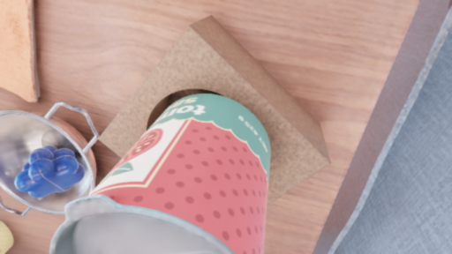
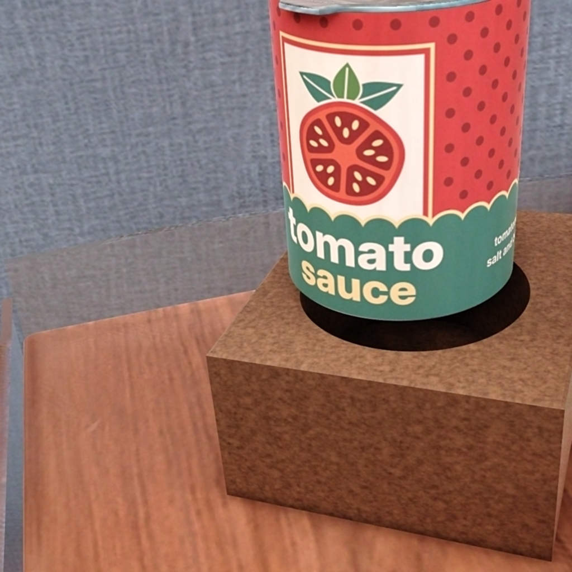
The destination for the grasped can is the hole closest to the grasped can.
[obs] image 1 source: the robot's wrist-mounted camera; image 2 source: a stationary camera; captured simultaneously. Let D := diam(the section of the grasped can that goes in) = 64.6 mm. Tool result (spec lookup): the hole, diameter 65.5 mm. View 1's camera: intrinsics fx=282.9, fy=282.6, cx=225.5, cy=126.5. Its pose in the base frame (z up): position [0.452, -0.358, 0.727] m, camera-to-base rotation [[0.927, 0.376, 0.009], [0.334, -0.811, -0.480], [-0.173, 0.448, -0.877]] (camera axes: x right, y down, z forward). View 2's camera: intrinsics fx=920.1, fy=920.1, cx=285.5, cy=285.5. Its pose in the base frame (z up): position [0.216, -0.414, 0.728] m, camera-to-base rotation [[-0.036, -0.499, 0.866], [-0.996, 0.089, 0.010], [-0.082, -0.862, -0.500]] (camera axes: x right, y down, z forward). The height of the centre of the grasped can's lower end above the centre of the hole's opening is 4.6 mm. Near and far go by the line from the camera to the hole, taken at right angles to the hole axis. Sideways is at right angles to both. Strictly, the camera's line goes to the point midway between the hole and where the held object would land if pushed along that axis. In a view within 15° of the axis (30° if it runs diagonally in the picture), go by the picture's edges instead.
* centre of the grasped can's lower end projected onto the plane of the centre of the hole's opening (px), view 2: [399, 276]
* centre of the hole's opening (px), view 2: [412, 286]
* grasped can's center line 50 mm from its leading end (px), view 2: [398, 96]
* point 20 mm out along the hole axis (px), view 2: [411, 224]
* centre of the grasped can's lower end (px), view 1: [211, 148]
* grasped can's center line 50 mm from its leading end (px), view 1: [183, 214]
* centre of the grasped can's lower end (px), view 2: [398, 262]
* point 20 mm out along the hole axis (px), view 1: [191, 163]
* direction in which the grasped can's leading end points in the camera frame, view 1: [0.18, -0.46, 0.87]
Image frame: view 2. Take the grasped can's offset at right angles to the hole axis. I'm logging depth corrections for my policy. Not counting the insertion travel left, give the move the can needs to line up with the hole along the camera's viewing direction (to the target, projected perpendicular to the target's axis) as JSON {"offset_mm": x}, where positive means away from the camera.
{"offset_mm": -6.1}
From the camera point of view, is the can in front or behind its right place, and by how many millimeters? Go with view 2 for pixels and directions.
Behind, 6.1 mm
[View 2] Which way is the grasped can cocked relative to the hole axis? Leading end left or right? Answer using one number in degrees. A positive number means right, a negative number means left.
-0.9
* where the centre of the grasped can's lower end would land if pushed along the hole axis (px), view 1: [213, 143]
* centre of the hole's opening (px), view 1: [201, 143]
